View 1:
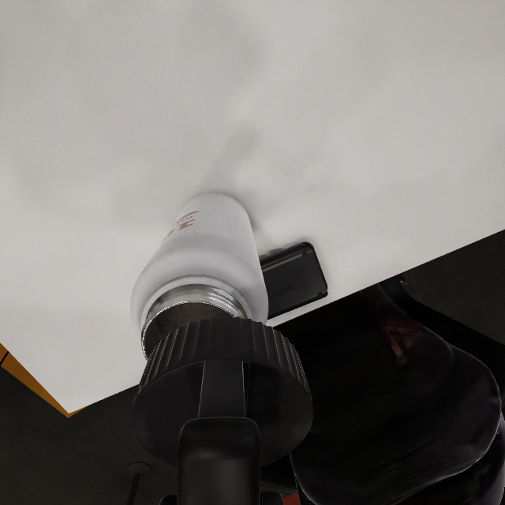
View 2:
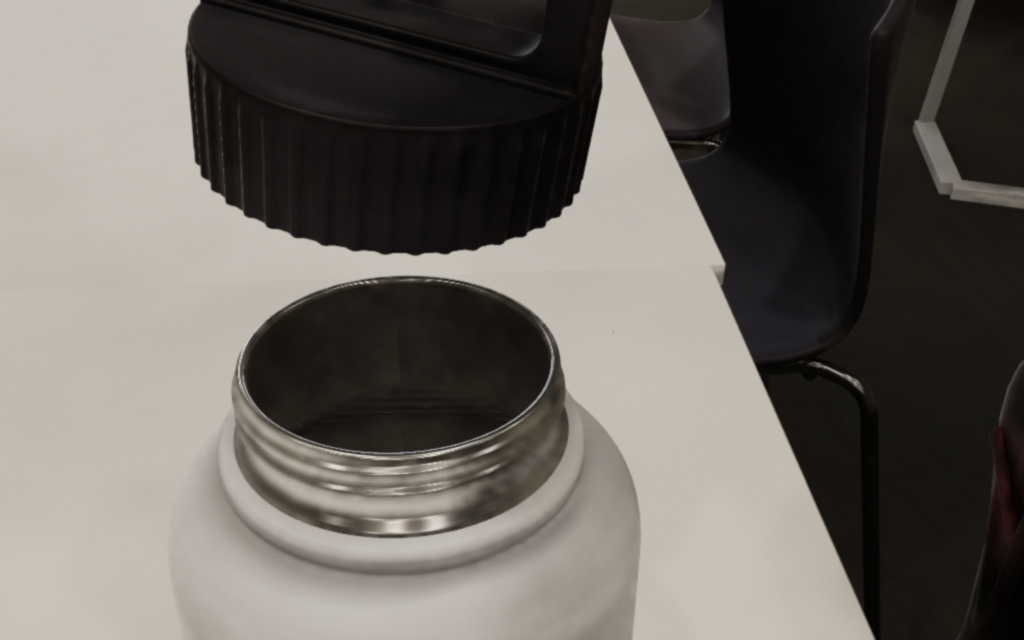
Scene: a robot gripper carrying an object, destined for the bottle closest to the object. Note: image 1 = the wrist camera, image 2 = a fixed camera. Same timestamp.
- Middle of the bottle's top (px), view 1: [195, 346]
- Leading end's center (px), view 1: [225, 375]
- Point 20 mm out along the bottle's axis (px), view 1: [190, 373]
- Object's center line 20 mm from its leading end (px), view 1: [224, 418]
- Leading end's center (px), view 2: [392, 152]
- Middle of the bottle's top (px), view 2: [399, 355]
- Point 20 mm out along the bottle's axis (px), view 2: [394, 257]
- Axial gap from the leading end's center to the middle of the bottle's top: 30.8 mm
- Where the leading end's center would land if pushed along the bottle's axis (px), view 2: [399, 301]
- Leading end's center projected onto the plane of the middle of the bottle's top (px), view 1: [225, 333]
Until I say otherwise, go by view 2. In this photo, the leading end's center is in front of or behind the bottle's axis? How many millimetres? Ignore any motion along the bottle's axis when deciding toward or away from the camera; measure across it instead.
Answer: 18.6 mm behind
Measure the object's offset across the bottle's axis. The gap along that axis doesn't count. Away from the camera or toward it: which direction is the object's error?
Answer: Away from the camera.
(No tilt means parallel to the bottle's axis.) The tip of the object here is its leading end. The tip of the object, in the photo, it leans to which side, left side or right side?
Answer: left
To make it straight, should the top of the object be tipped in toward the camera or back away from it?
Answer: It should be tipped 3 degrees back away from the camera.
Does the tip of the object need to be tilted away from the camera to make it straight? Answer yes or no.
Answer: no
